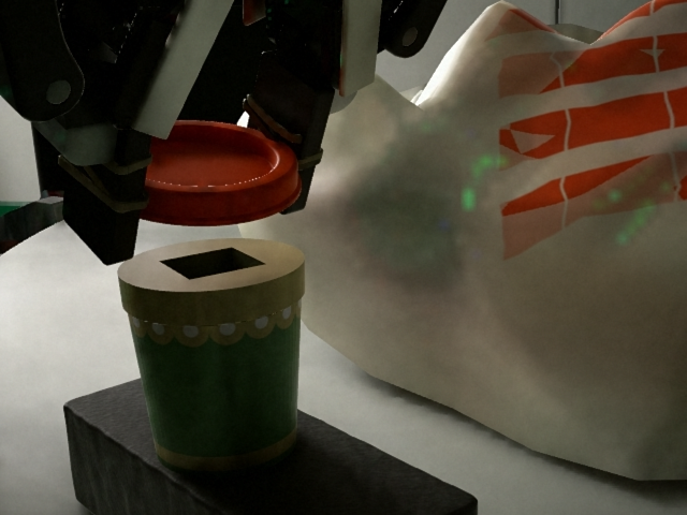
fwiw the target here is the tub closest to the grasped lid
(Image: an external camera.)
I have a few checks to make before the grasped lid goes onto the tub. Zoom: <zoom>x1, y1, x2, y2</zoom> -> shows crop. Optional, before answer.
<zoom>70, 0, 450, 380</zoom>
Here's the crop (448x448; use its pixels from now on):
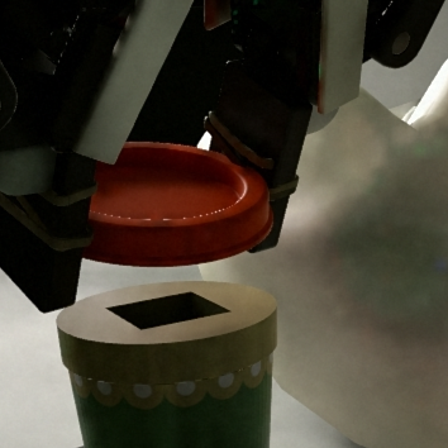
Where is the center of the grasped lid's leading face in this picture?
[149, 214]
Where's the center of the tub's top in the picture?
[167, 308]
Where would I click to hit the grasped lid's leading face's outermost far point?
[148, 170]
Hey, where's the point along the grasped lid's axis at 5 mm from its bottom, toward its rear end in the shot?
[150, 192]
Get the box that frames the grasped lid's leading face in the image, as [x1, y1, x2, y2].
[23, 170, 272, 267]
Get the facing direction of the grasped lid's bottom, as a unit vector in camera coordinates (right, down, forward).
[-0.08, 0.89, 0.45]
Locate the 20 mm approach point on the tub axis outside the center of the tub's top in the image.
[158, 216]
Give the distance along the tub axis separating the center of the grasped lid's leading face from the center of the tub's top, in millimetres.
20
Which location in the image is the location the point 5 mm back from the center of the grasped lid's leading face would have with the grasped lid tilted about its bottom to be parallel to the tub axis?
[147, 191]
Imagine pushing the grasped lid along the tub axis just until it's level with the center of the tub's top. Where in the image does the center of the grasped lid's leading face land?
[158, 304]
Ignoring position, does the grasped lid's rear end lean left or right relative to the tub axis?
Right
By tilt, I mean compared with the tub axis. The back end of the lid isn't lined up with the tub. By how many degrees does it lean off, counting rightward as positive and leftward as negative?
+5.9°
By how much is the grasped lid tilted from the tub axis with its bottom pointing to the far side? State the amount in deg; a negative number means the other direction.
11.3
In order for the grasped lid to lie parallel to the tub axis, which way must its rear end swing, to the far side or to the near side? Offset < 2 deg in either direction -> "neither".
Far side
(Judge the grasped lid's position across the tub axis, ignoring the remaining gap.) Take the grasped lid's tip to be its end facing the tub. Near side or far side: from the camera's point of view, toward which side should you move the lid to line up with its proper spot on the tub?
Near side
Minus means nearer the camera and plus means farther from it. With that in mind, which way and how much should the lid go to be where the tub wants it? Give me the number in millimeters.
-4 mm
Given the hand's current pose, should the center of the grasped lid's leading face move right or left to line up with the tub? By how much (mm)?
2 mm right
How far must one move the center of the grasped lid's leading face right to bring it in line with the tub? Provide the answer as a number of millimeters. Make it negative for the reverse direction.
2
